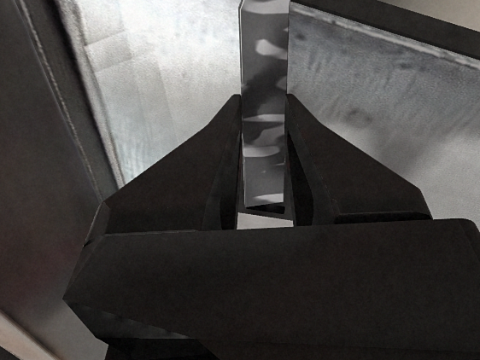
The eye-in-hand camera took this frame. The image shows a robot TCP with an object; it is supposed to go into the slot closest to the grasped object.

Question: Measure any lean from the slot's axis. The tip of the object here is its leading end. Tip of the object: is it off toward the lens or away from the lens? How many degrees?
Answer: Toward the lens, 10°
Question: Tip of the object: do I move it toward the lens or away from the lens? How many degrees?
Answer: Away from the lens, 10°
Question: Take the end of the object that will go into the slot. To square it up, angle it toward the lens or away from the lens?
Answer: Away from the lens
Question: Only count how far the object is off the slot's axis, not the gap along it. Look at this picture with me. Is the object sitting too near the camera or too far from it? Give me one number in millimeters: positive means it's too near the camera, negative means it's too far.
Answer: -1.7 mm
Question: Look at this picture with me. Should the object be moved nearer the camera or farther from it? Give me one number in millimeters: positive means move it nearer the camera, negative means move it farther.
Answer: +1.7 mm
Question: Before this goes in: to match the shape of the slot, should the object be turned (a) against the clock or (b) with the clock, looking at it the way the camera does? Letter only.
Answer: b
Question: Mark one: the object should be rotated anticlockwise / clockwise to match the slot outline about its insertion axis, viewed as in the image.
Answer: clockwise
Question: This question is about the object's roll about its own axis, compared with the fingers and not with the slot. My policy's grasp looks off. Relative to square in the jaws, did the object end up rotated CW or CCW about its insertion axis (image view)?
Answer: CCW
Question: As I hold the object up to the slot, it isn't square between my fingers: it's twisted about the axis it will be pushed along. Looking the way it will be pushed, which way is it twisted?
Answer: Counterclockwise
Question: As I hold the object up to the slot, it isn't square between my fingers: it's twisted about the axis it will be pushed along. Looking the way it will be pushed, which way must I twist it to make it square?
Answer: Clockwise
